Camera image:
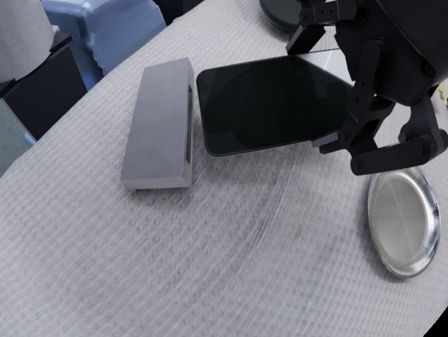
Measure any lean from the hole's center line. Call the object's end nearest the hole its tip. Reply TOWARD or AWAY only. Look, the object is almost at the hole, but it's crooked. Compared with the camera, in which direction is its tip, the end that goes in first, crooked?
TOWARD
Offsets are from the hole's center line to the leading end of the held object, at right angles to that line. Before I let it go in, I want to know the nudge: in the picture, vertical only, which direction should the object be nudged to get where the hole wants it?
Down
